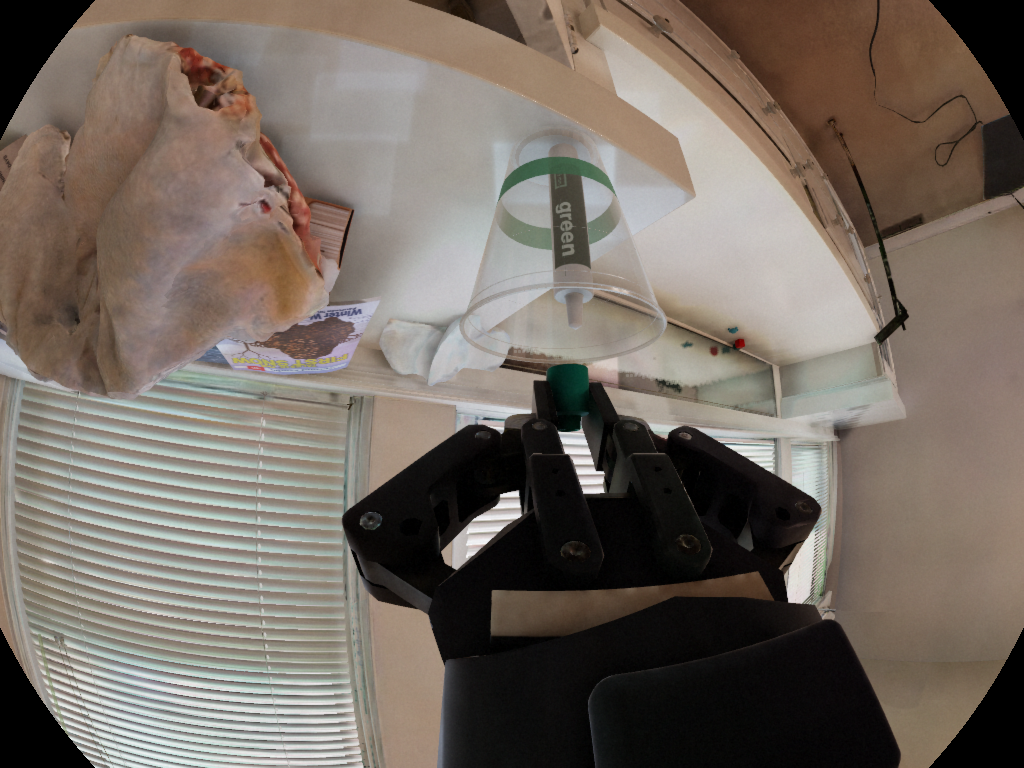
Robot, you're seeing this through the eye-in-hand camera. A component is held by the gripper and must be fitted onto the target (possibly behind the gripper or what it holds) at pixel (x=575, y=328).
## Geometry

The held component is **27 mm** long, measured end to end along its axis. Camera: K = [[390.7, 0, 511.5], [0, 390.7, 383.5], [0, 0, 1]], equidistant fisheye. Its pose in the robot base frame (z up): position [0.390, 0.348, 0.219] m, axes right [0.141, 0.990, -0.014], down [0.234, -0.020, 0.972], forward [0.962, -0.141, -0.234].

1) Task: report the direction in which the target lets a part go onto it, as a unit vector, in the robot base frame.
[0.00, 0.00, -1.00]

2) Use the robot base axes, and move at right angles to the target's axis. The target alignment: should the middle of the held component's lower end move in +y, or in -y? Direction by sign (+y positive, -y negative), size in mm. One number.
+4

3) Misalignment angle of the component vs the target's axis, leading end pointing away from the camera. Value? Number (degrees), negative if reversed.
+1

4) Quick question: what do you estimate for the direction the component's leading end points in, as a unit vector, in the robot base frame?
[0.02, 0.00, -1.00]

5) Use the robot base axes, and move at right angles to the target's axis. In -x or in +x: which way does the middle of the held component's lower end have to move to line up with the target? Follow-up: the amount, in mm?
-x, 7 mm

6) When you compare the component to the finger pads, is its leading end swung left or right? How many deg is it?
0°

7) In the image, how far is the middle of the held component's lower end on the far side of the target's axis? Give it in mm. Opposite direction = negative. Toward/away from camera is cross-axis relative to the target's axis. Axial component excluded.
+6

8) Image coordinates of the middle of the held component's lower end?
(567,368)

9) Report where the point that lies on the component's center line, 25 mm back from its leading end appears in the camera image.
(567,425)

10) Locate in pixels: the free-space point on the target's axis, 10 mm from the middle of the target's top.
(576,350)

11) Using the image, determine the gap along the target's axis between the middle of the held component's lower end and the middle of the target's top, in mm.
16 mm

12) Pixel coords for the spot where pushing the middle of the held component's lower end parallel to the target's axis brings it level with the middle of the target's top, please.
(566,334)

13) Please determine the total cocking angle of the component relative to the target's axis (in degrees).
1°
